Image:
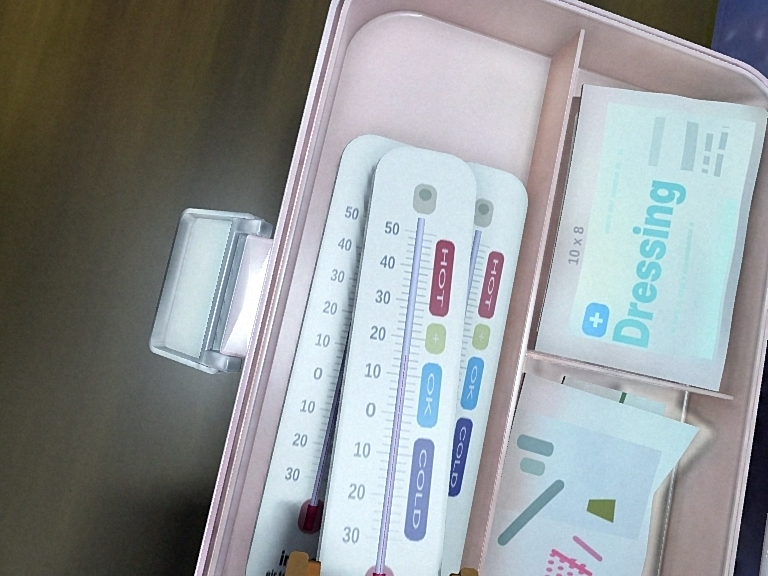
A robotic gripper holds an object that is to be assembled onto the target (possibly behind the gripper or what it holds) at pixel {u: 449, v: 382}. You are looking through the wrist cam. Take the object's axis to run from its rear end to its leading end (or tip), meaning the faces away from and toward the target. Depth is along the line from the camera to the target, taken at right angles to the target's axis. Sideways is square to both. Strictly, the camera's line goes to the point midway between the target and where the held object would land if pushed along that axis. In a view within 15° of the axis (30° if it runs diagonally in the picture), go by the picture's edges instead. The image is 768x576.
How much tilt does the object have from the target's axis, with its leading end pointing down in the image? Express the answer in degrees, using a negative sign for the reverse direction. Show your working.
Leading end at (395, 395)
10 mm back along its center line: (402, 396)
If it were straight, that would be at (404, 402)
The difference has a component of 4.3 px up in the image
At about 3.92 px/mm, that's 4.3 / 3.92 = 1.1 mm
Its rear end leans asin(1.1 / 10) = 6° that way, so its leading end points down in the image
Final answer: 6

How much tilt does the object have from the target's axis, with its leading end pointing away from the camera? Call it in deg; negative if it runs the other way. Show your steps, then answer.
Leading end at (395, 395)
10 mm back along its center line: (402, 396)
If it were straight, that would be at (404, 402)
The difference has a component of 4.6 px closer to the camera
At about 3.73 px/mm, that's 4.6 / 3.73 = 1.2 mm
Its rear end leans asin(1.2 / 10) = 7° that way, so its leading end points farther from the camera
Final answer: 7

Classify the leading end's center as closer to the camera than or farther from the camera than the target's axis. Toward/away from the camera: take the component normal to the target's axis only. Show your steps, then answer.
Leading end at (395, 395), target at (449, 382)
Gap along the axis ≈ 13.7 mm
Pushed straight on, it lands at (385, 388)
Its miss has a component of 53.7 px closer to the camera
Scale that way ≈ 3.1 px/mm
Offset = 53.7 / 3.1 = 17.3 mm
Final answer: closer

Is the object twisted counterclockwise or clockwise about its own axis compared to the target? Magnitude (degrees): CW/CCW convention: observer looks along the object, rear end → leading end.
counterclockwise, 3°

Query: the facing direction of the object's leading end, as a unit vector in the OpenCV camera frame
[-0.14, 0.20, 0.97]

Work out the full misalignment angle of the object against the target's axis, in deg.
10°
